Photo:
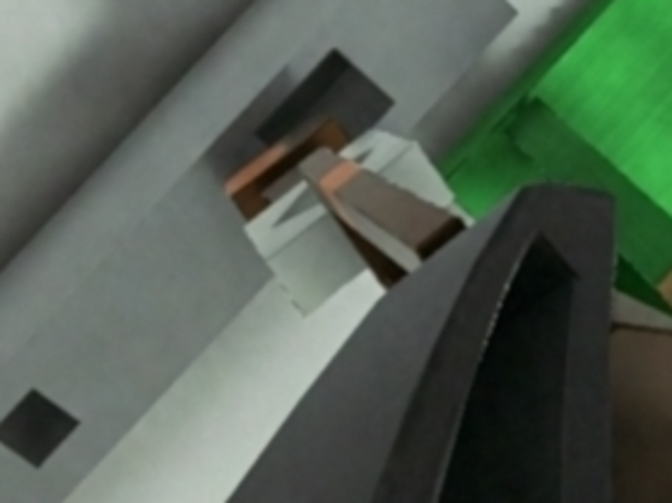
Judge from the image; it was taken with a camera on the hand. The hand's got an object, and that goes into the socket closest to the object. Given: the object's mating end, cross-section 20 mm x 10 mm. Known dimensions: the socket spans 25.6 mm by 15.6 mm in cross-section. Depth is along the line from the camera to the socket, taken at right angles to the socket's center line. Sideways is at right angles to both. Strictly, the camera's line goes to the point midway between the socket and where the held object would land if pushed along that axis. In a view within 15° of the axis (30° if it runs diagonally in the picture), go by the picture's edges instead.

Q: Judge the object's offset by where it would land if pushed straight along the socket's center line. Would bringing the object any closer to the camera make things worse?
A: No
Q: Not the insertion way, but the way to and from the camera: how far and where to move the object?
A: 1.7 mm closer to the camera
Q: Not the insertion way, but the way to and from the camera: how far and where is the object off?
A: 1.7 mm too far from the camera
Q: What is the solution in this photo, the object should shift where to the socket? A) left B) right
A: B
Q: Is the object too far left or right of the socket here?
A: left
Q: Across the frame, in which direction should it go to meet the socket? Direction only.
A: right
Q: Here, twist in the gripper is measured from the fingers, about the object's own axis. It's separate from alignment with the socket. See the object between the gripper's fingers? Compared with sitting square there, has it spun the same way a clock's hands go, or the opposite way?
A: It has spun the same way as a clock's hands, by 13.0°.
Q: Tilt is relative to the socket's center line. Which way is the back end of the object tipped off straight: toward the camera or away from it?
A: The back end is tipped toward the camera.
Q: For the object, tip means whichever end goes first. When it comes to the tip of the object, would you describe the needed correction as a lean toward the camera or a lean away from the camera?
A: Toward
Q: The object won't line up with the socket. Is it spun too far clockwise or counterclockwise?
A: It's spun 13.0° too far clockwise.
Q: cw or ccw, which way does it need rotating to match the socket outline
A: ccw
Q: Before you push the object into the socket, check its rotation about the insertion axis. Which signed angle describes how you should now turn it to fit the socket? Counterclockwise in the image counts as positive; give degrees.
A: +13.0°
